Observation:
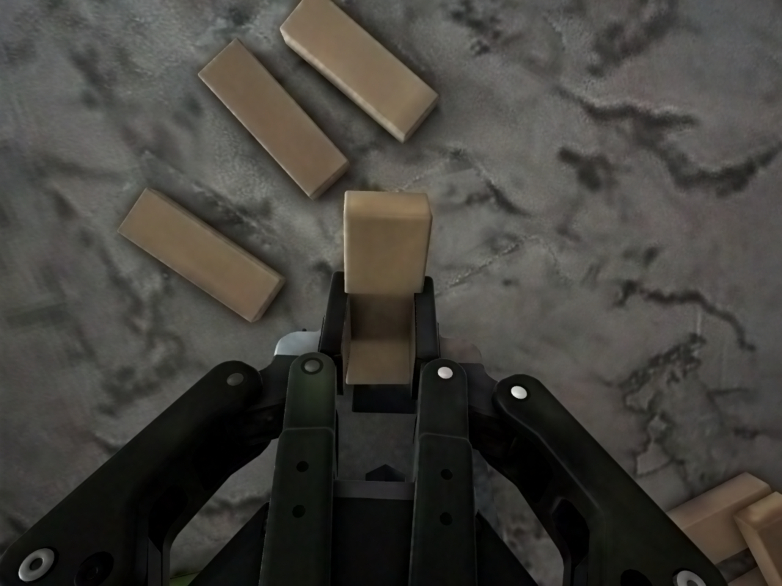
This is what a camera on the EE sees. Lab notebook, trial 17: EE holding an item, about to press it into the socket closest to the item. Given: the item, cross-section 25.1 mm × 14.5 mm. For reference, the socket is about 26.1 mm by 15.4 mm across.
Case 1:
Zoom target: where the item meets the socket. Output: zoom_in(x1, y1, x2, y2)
zoom_in(190, 140, 580, 530)
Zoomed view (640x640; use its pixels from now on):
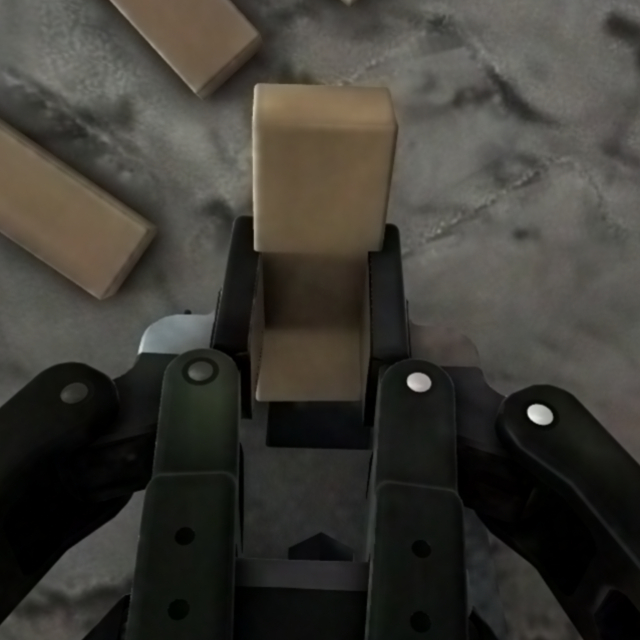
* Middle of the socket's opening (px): (321, 423)
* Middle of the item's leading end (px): (308, 378)
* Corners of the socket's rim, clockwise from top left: (269, 398), (373, 401), (377, 450), (265, 446)
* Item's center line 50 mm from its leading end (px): (318, 216)
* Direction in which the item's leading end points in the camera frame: [-0.06, 0.76, 0.65]

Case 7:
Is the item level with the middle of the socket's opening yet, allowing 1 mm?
No
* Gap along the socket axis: 8 mm
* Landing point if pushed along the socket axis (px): (307, 400)

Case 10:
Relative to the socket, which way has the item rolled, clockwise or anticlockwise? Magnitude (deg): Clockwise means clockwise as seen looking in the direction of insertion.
Anticlockwise, 3°

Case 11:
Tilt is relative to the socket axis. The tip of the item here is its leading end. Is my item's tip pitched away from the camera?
Yes.

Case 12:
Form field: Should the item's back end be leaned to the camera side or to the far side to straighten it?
The back end should be leaned 6° to the far side.

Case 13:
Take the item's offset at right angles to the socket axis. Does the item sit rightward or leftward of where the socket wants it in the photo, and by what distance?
Leftward, 4 mm

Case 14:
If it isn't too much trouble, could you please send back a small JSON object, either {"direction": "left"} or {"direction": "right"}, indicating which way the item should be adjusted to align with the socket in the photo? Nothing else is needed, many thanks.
{"direction": "right"}

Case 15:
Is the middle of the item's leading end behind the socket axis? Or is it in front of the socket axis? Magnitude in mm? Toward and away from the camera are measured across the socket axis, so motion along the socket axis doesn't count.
Behind, 7 mm

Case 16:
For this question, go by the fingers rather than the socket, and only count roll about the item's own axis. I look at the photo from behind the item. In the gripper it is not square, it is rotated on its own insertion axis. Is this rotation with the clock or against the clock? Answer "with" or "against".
against
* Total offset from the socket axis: 8 mm
